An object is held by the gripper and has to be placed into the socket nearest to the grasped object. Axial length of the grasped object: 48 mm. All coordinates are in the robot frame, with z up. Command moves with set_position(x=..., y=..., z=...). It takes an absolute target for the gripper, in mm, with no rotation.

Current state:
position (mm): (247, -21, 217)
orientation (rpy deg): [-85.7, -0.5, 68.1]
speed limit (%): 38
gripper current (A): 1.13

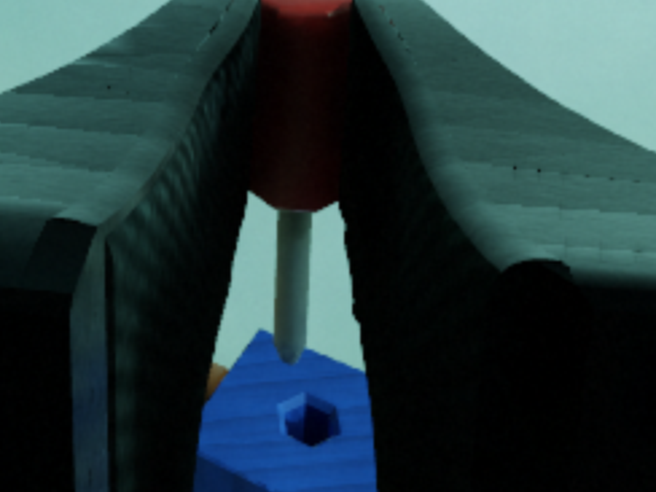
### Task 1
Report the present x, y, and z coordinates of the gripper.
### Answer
(247, -21, 217)
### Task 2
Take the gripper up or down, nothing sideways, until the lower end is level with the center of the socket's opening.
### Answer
set_position(x=247, y=-21, z=211)
